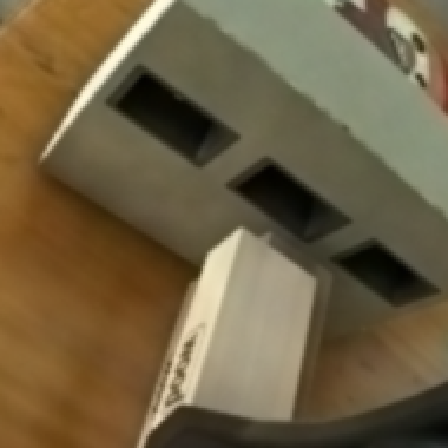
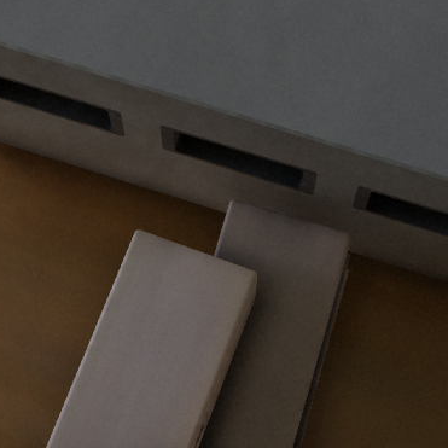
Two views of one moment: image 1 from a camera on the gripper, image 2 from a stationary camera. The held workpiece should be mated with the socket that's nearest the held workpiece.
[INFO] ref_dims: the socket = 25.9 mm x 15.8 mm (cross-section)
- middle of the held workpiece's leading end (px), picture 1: [263, 265]
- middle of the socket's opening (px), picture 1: [288, 203]
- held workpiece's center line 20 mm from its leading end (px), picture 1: [246, 329]
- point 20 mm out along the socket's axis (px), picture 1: [271, 263]
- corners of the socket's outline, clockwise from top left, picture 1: [234, 188], [270, 163], [343, 218], [304, 238]
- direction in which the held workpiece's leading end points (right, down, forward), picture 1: [0.17, -0.77, 0.61]
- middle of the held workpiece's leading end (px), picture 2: [196, 261]
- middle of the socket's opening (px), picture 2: [237, 160]
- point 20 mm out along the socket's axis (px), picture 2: [206, 257]
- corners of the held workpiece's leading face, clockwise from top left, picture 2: [136, 227], [258, 271], [256, 295], [138, 252]
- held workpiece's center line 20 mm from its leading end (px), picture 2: [159, 356]
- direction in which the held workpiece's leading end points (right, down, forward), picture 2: [0.38, -0.85, 0.37]
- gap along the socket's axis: 21.2 mm
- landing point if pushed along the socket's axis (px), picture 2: [229, 159]
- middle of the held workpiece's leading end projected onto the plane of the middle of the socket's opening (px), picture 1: [282, 201]
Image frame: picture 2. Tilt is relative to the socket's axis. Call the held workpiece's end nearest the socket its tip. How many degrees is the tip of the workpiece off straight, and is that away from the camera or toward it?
8°, away from the camera
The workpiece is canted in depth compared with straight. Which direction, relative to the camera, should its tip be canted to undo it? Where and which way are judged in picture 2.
Toward the camera
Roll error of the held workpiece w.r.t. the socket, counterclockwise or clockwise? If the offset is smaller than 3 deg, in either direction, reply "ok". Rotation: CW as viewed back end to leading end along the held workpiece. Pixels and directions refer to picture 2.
ok
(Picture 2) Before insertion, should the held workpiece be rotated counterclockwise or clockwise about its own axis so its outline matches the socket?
clockwise
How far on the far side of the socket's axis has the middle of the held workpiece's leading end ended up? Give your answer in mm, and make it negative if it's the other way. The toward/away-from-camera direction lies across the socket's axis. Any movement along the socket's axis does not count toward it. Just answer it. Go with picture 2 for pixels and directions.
1.1
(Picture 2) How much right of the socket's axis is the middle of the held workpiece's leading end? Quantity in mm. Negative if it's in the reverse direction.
-1.5
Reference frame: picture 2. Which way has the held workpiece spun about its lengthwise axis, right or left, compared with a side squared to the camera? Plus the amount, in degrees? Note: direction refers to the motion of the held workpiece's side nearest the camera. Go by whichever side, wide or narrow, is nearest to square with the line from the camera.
7 deg left
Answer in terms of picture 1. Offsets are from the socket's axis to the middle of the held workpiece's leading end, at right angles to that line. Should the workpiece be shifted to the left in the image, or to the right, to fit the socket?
It should be shifted to the right.
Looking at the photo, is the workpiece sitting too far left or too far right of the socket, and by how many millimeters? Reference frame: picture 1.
Too far left, 1.9 mm
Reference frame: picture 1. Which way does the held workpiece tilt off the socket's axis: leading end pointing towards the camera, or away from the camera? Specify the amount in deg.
8 deg away
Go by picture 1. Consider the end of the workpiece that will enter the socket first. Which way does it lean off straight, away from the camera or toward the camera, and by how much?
Away from the camera, 8°
